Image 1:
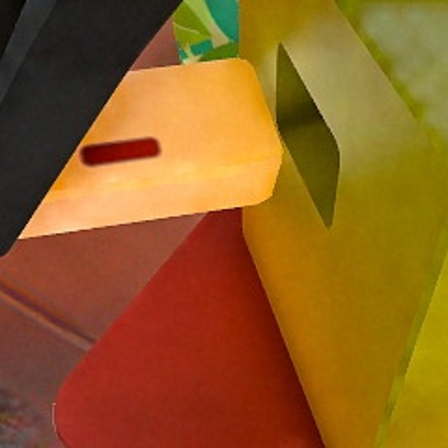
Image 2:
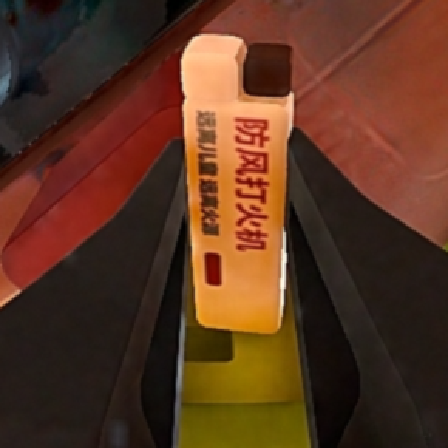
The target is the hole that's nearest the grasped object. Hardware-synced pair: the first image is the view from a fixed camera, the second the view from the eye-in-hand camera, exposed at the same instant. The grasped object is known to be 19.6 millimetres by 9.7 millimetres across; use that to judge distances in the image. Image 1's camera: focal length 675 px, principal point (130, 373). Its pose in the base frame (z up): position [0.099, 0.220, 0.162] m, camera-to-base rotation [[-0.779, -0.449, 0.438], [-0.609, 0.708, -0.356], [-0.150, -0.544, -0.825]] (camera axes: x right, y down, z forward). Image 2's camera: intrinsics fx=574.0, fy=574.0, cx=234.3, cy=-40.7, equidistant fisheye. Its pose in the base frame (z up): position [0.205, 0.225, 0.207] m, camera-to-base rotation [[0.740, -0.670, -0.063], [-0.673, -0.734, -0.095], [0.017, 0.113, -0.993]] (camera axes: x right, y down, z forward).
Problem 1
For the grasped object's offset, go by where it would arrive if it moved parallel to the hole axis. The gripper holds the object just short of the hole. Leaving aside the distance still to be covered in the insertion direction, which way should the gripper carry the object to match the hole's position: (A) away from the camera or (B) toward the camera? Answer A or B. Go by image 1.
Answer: B
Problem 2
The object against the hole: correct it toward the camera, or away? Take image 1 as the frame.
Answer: toward the camera
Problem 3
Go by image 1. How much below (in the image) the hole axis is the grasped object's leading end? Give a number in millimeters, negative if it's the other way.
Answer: -1.9
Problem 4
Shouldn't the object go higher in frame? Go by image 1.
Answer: No
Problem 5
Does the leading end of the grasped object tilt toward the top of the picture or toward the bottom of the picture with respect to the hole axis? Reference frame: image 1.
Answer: down
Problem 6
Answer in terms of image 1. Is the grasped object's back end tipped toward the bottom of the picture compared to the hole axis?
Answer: no
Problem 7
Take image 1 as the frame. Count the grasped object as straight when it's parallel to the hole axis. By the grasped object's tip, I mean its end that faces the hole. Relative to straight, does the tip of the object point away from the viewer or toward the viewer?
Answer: away
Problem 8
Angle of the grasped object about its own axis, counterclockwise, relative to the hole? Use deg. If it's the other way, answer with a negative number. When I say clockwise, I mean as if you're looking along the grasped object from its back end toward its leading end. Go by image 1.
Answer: -10
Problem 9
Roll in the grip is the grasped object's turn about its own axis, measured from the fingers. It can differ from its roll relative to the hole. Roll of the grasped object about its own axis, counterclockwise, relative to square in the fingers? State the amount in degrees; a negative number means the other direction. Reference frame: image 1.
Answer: -11
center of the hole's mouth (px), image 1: (303, 135)
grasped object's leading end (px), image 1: (264, 128)
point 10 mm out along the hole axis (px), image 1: (222, 154)
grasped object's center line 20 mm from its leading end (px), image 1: (124, 147)
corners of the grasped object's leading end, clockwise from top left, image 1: (253, 52), (290, 155), (275, 203), (242, 106)
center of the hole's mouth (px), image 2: (185, 343)
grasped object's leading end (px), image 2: (240, 318)
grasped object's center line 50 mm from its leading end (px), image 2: (239, 150)
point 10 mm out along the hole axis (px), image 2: (182, 313)
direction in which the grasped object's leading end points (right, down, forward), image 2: [0.01, 0.97, 0.24]
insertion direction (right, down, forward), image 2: [0.01, 0.99, 0.11]
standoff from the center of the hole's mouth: 1.1 mm
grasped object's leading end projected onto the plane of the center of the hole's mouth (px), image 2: (240, 321)
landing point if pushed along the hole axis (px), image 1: (271, 126)
